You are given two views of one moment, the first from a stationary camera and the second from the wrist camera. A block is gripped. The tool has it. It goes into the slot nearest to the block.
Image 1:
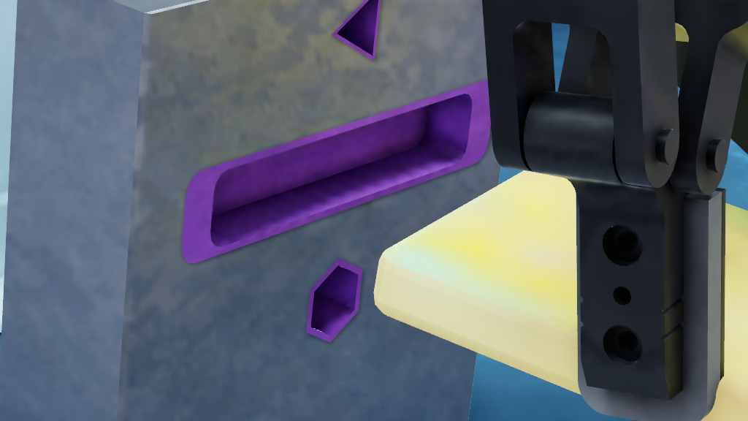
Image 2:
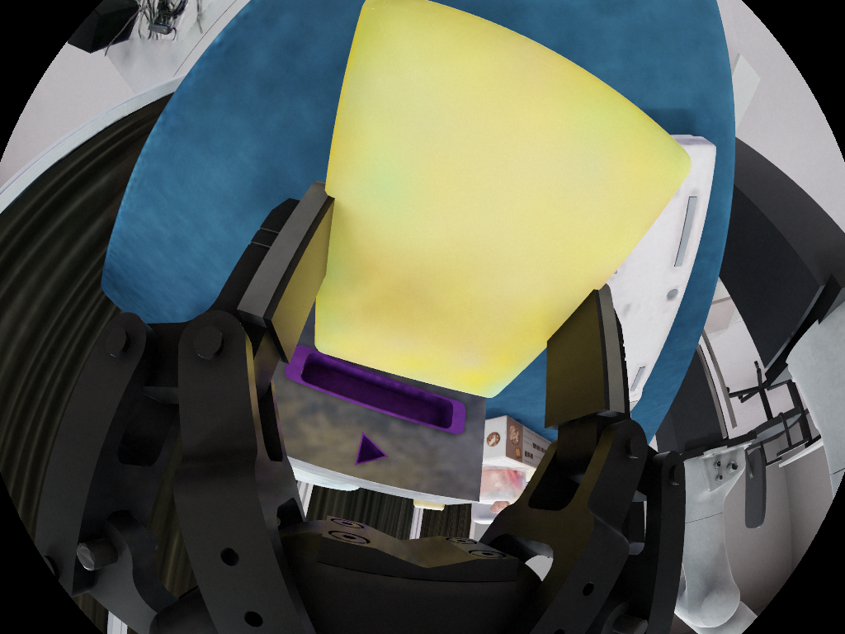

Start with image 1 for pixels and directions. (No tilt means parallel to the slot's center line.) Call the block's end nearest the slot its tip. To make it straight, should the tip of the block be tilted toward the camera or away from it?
The tip should be tilted 9.4° away from the camera.

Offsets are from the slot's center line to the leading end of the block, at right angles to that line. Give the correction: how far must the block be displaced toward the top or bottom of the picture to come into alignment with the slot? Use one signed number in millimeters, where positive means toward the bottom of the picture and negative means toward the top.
-1 mm
